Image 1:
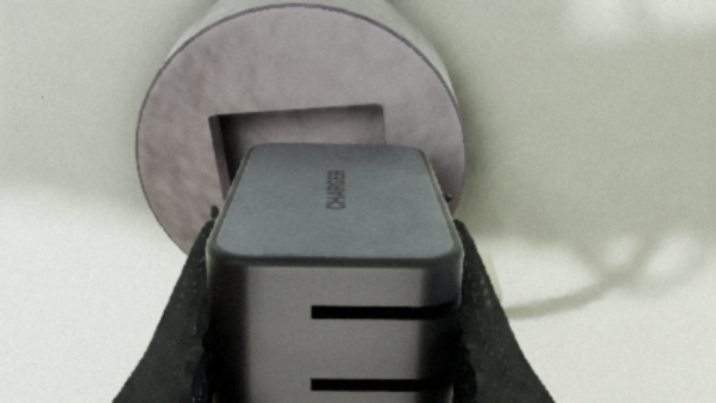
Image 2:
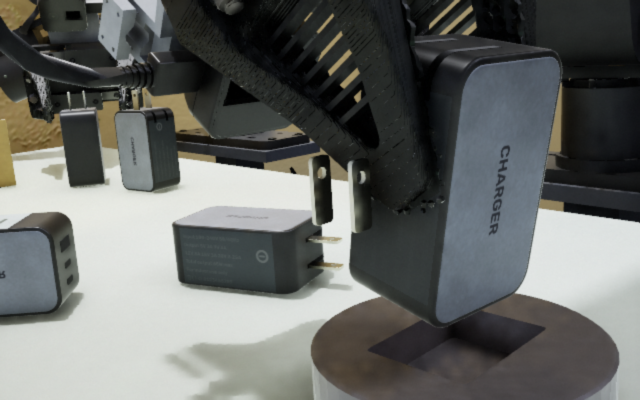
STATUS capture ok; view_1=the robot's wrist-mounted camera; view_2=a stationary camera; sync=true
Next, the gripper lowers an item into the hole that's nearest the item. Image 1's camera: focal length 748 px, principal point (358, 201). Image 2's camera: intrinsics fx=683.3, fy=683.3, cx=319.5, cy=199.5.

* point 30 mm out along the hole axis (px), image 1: (294, 231)
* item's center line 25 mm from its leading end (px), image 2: (447, 204)
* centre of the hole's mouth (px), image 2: (458, 338)
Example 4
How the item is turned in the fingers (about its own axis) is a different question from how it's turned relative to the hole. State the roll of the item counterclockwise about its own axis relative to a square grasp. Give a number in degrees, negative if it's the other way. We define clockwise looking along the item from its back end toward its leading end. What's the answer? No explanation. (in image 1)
-1
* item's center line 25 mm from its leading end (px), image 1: (335, 244)
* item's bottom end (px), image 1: (335, 202)
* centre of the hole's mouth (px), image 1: (302, 168)
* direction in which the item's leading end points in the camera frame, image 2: [-0.05, 0.93, 0.36]
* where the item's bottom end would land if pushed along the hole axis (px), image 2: (438, 349)
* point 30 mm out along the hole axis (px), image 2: (456, 237)
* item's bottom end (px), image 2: (436, 290)
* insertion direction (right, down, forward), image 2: [0.06, 0.97, 0.22]
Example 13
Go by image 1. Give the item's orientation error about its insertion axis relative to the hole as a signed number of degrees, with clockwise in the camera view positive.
6°
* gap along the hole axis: 17.3 mm
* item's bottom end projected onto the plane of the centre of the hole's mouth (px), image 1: (336, 168)
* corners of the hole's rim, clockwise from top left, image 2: (365, 350), (452, 303), (547, 327), (465, 385)
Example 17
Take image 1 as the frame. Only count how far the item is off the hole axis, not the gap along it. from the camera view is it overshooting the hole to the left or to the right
to the right
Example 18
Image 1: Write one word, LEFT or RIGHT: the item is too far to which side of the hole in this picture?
RIGHT
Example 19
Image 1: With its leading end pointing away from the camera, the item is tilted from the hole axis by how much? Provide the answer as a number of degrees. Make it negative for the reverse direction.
10
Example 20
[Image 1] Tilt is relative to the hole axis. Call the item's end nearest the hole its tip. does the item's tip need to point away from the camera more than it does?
no
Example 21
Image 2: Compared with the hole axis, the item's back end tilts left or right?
right
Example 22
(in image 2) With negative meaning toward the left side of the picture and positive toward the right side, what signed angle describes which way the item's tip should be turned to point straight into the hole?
+8°
